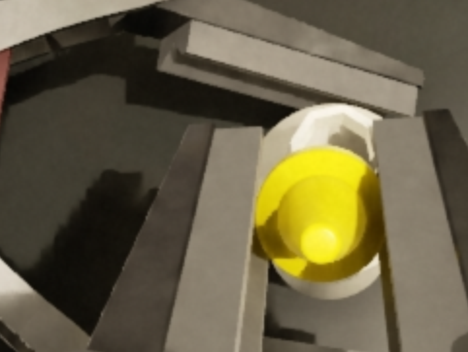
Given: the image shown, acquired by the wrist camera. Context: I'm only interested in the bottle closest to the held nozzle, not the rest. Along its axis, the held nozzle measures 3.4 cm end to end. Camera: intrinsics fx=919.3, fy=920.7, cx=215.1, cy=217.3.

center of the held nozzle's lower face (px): (321, 207)
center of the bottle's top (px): (336, 148)
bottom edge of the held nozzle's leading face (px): (322, 268)
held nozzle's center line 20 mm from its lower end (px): (321, 226)
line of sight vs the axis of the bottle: 12°

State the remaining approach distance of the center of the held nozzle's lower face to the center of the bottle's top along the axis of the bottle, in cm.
Can't tell exactly when looking along the axis: roughly 0.00 to 1.40 cm. A side view would help.
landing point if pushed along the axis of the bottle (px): (321, 211)
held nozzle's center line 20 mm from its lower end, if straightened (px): (322, 185)

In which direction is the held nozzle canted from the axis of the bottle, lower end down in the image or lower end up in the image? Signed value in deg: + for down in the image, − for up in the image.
-16

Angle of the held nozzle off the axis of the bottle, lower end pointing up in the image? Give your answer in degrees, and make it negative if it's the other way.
+16

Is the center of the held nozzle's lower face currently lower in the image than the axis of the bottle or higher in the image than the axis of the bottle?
lower
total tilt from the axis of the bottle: 16°
